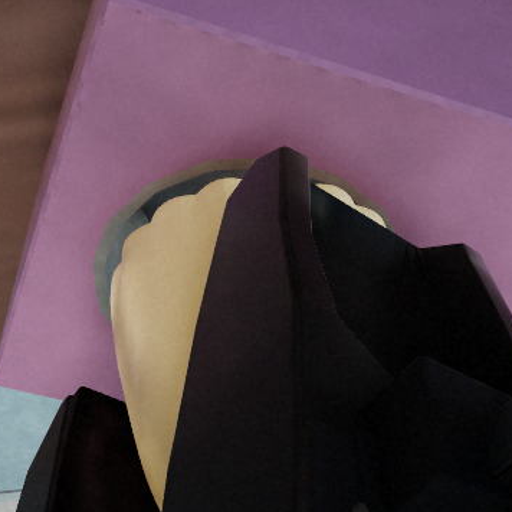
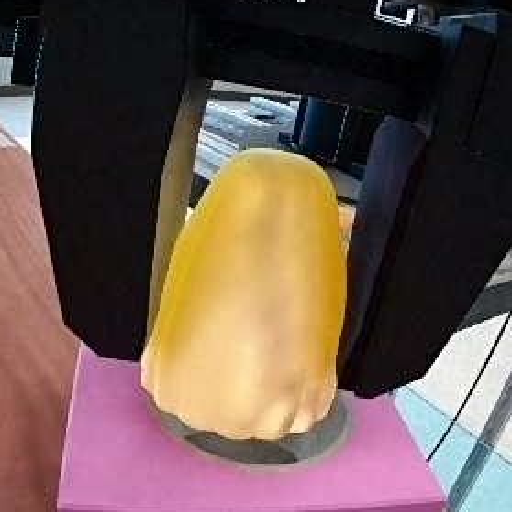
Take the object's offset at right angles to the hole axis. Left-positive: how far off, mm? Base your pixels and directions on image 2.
2.7 mm
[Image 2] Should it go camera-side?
No.
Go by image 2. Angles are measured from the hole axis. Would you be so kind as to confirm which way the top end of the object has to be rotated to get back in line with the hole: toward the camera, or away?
Toward
